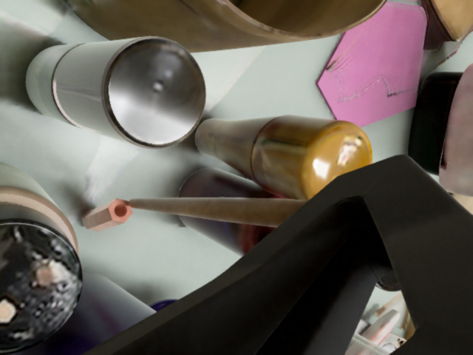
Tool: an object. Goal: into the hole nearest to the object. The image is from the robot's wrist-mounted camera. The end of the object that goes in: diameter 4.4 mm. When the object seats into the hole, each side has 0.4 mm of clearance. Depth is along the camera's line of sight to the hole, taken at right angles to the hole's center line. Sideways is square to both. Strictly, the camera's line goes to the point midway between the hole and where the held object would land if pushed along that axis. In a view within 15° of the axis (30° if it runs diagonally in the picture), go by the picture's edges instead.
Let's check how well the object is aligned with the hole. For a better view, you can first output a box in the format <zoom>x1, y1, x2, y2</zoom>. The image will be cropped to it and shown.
<zoom>90, 160, 190, 260</zoom>
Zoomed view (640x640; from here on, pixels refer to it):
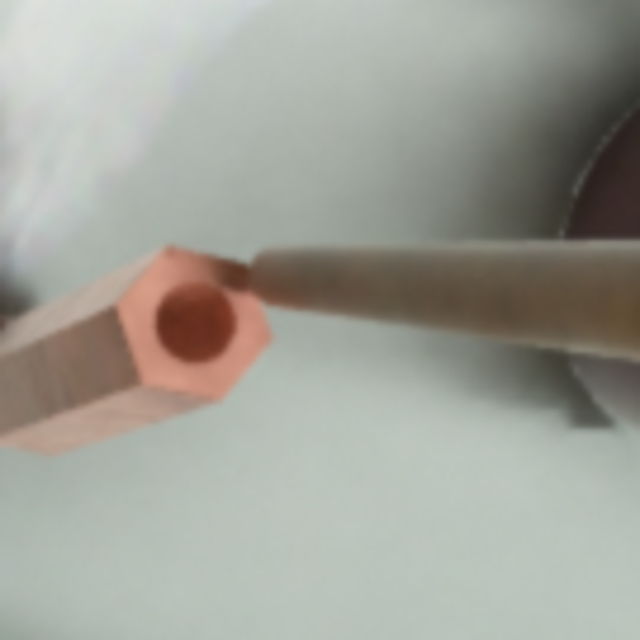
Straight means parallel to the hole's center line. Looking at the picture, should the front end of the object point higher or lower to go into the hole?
lower
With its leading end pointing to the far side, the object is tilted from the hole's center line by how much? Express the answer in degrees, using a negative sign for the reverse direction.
+4.1
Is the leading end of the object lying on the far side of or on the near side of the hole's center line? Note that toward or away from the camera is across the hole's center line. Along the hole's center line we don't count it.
far side
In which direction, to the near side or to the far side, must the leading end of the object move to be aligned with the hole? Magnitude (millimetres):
near side, 5.1 mm
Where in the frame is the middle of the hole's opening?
(195, 322)
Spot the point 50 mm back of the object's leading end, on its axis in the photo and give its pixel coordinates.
(576, 296)
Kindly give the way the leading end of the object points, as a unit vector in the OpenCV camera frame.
[-0.49, 0.02, 0.87]
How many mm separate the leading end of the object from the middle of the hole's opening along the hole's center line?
1.6 mm
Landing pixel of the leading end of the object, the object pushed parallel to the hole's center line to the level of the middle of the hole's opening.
(261, 279)
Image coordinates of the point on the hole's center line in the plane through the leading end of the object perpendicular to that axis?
(203, 319)
